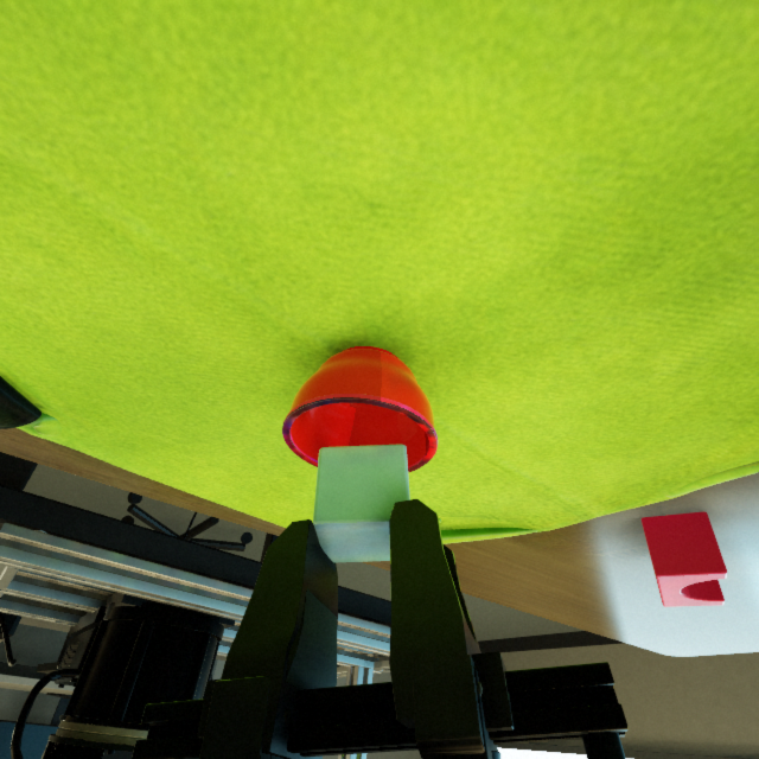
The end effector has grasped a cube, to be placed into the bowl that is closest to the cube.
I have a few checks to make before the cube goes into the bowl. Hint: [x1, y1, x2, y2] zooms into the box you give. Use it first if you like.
[240, 280, 500, 540]
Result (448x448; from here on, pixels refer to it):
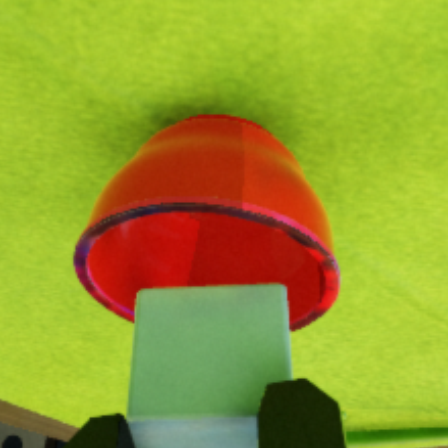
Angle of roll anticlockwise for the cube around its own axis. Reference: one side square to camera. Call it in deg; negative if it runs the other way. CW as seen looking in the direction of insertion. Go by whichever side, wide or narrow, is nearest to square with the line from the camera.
4
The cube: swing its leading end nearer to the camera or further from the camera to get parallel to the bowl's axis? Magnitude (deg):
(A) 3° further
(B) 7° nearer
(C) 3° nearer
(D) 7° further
B
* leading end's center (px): (215, 323)
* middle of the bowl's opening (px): (206, 282)
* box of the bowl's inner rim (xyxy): [86, 213, 326, 336]
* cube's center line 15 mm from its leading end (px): (215, 403)
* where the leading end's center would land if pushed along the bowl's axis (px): (220, 284)
